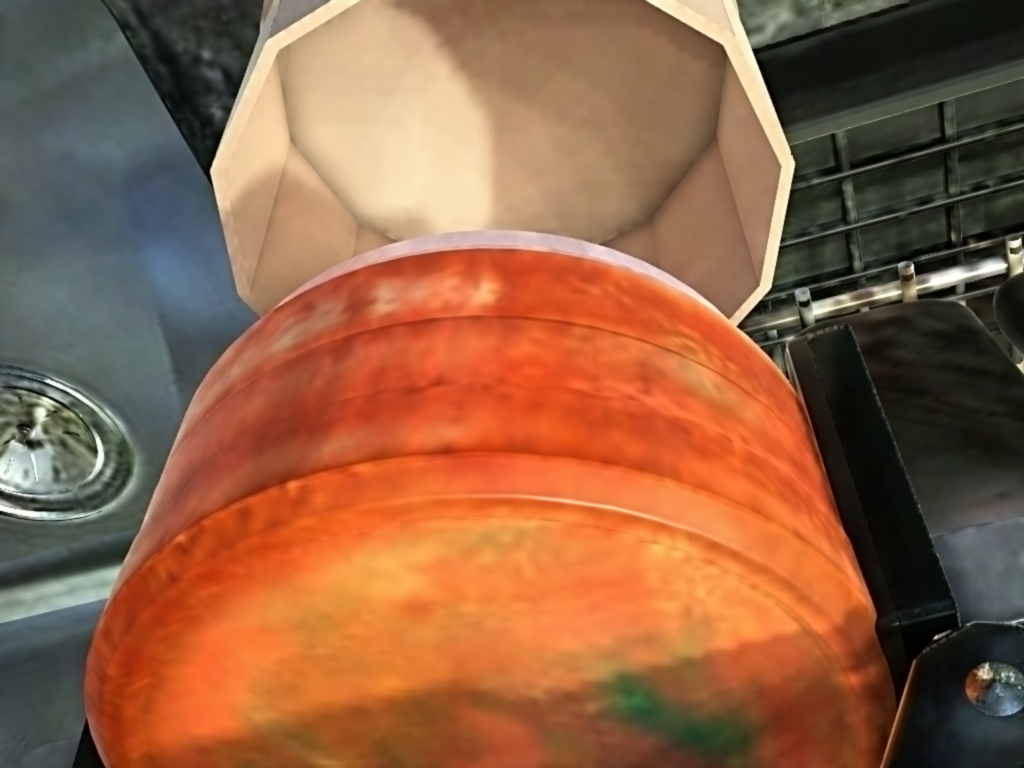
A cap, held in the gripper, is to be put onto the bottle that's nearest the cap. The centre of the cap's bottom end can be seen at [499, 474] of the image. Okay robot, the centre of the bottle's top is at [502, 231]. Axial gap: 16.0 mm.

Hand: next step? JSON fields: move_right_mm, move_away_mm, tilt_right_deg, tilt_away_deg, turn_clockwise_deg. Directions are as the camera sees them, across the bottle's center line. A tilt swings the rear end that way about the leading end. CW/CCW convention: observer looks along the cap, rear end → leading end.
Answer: {"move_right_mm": 0.4, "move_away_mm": -23.2, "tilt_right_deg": 1, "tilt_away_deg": 4, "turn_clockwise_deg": 0}
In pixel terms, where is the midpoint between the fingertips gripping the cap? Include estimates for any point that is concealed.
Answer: [502, 439]
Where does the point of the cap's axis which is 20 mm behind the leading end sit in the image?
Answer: [496, 610]
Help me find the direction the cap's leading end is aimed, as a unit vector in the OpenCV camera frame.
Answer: [0.01, -0.63, 0.78]
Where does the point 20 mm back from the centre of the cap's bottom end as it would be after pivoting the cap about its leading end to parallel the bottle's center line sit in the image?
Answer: [499, 618]
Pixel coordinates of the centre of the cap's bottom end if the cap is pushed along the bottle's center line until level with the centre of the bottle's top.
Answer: [499, 382]
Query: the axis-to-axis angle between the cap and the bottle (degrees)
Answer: 4 degrees
